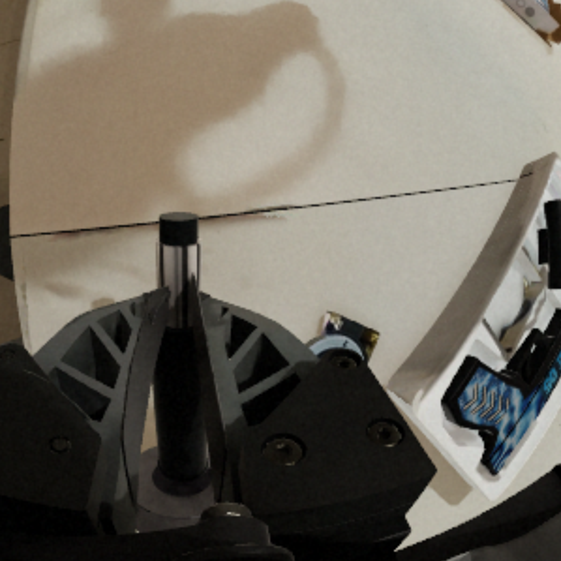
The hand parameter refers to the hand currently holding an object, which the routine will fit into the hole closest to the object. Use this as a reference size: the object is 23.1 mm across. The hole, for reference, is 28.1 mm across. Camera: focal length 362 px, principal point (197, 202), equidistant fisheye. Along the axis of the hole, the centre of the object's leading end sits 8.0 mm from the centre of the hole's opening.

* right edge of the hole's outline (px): (212, 474)
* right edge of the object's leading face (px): (208, 462)
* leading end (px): (183, 463)
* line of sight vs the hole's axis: 44 degrees
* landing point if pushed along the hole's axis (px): (183, 474)
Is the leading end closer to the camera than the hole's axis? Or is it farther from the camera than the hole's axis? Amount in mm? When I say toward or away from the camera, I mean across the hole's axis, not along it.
farther, 0.8 mm
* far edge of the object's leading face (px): (182, 446)
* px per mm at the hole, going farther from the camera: 1.4
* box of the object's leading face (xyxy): [157, 446, 208, 482]
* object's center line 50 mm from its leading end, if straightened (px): (179, 376)
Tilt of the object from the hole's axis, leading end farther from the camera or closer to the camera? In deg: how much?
farther, 7 degrees
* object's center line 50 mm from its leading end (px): (180, 385)
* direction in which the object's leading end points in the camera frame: [0.00, 0.98, 0.18]
